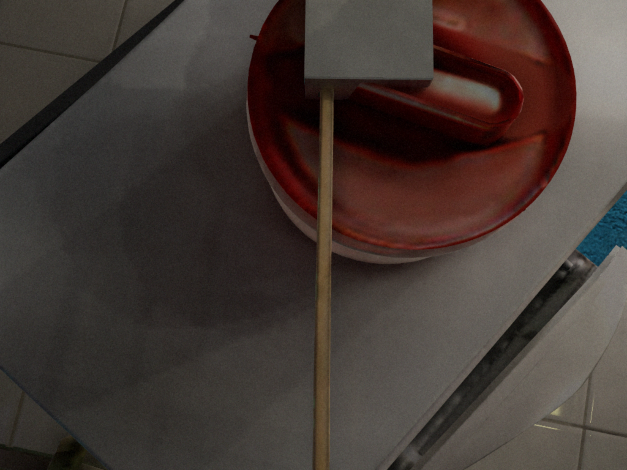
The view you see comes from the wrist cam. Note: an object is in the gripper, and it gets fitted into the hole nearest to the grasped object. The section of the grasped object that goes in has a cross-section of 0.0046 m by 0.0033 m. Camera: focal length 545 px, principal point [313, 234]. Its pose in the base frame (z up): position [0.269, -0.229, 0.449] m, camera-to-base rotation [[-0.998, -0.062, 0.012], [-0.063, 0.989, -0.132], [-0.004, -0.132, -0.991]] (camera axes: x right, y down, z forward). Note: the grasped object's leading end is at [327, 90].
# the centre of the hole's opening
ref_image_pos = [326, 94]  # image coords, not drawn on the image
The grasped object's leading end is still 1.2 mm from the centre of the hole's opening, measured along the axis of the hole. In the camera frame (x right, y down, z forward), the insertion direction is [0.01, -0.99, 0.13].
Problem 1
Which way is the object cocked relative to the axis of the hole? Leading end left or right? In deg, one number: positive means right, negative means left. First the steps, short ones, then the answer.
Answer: Leading end at [327, 90]
50 mm back along its center line: [325, 228]
If it were straight, that would be at [325, 232]
The difference has a component of 0.2 px left
At about 3.03 px/mm, that's 0.2 / 3.03 = 0.1 mm
Its rear end leans asin(0.1 / 50) = 0° that way
So: 0
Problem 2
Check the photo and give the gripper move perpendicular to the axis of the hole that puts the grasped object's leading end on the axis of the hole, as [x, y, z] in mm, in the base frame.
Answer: [0.2, 0.0, -6.3]
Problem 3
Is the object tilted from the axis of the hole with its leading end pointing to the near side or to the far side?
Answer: Far side
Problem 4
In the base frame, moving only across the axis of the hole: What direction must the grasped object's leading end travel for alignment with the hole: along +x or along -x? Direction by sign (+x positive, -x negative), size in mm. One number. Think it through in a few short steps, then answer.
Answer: Move right ≈ -0.3 mm, along [-1.00, -0.05, 0.02]
Move to the far side ≈ 6.3 mm, along [-0.02, 0.00, -1.00]
x: -0.3 × -1.0 + 6.3 × -0.02 = 0.2 mm
So: 0.2
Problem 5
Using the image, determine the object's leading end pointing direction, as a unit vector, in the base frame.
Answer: [0.05, -0.99, -0.13]
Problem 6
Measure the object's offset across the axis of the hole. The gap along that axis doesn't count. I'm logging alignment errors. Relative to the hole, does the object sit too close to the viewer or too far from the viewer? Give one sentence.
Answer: It sits too close to the viewer.
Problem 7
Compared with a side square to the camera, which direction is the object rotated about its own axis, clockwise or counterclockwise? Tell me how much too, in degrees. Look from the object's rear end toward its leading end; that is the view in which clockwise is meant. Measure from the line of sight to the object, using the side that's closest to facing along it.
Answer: Hard to tell from this view: probably between 34° clockwise and 1° counterclockwise. I'd look again from closer, or from another side.
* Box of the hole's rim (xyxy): [317, 91, 334, 96]
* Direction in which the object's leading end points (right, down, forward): [0.02, -0.96, 0.26]
